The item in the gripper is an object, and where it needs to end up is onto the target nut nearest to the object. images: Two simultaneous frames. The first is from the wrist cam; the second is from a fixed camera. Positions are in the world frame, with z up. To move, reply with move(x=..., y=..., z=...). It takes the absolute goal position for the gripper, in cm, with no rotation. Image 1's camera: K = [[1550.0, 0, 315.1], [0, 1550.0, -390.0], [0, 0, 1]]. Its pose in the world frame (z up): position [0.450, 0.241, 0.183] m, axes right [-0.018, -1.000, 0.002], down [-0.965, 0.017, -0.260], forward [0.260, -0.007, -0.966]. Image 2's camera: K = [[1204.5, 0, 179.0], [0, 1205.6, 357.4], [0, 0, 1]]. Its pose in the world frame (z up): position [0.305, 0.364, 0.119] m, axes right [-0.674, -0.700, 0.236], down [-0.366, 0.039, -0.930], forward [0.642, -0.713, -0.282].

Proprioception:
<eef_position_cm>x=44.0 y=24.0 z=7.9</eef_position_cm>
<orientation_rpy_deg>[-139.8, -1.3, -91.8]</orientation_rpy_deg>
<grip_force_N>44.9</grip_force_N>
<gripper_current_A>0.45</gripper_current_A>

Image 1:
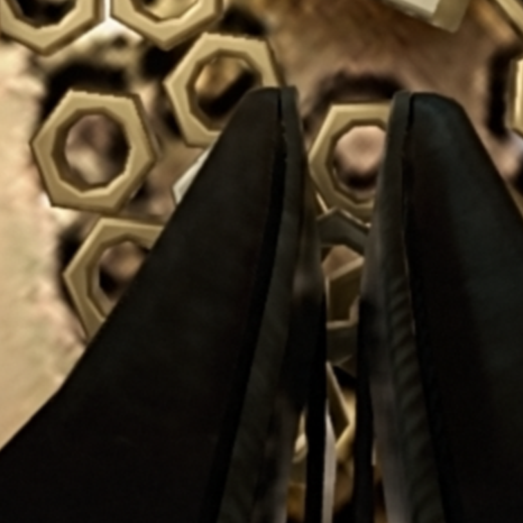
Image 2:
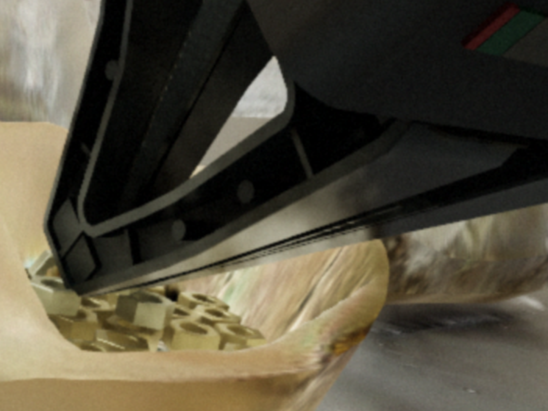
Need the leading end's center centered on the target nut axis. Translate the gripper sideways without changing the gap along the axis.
move(x=43.1, y=24.4, z=7.9)
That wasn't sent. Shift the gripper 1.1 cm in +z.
move(x=44.0, y=24.0, z=9.0)
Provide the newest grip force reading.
44.9 N
